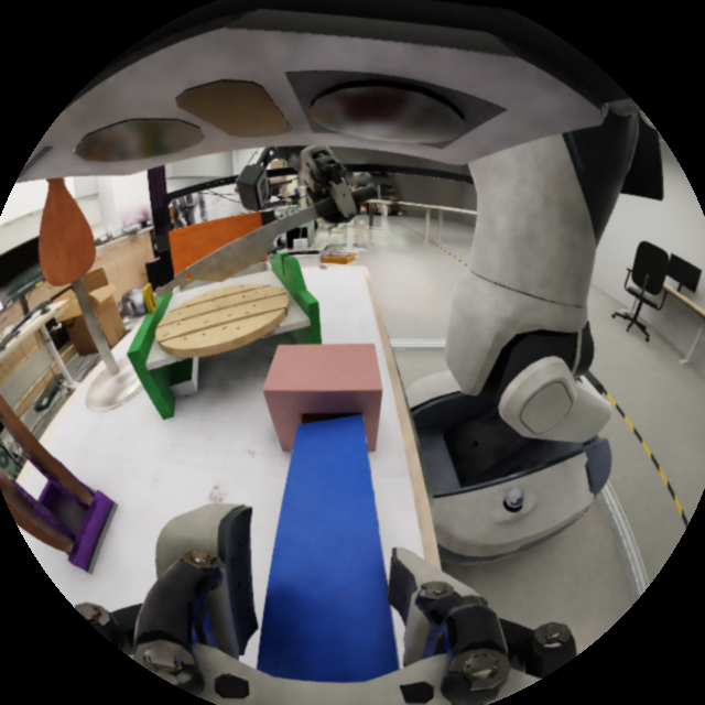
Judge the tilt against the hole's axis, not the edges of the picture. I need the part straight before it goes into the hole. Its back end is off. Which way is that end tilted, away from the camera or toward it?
Toward the camera.
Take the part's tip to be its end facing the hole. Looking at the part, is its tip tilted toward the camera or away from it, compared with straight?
away
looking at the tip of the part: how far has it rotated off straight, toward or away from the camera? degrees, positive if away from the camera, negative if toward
+15°
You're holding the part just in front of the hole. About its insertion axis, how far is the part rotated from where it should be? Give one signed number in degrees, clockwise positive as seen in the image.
-10°
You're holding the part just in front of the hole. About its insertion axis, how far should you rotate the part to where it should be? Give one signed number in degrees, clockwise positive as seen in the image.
+10°
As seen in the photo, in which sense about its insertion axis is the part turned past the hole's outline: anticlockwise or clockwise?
anticlockwise
